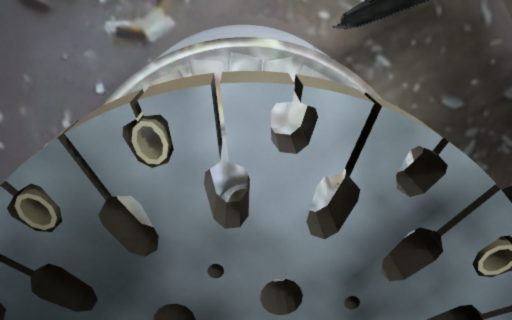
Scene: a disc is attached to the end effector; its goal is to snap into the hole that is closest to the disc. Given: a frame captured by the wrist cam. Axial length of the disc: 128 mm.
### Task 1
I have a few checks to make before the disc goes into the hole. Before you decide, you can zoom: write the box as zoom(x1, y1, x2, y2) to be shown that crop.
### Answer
zoom(170, 120, 320, 270)
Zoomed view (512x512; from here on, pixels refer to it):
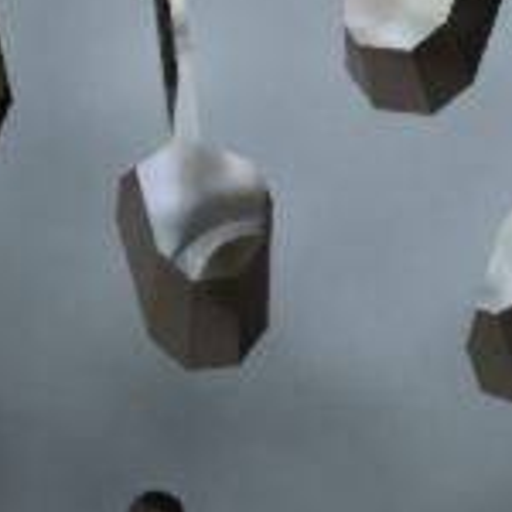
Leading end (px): [256, 288]
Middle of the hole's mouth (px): [258, 321]
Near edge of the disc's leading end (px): [255, 232]
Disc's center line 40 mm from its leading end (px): [262, 474]
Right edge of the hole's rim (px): [370, 317]
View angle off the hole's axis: 24.1°
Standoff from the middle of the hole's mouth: 2.6 mm
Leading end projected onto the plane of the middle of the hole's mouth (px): [256, 278]

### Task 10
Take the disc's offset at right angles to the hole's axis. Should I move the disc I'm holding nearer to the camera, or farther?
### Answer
I should move it farther.

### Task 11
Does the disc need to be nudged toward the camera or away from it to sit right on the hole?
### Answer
Away from it
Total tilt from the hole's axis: 1.1°
